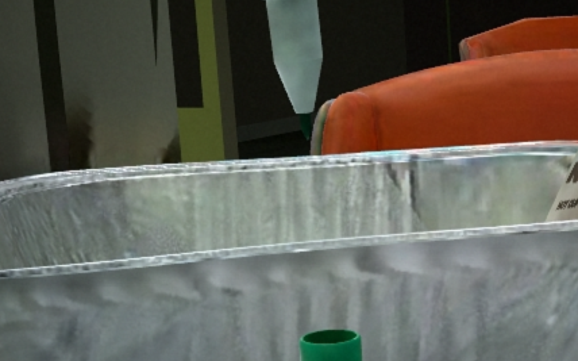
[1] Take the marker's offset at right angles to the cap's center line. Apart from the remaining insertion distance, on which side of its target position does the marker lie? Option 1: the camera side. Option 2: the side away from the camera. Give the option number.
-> 2
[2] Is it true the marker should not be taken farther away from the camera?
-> Yes
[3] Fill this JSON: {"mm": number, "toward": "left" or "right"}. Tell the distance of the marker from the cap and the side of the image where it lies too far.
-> {"mm": 2, "toward": "left"}
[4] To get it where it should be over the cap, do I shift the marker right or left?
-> right
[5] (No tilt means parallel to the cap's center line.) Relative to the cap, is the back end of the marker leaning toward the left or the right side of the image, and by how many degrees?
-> Toward the left side, 3 degrees
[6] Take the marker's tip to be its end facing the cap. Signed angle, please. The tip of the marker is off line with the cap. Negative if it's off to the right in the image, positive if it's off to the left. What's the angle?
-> -3°
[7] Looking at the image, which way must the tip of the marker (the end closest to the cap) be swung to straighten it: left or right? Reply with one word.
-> left
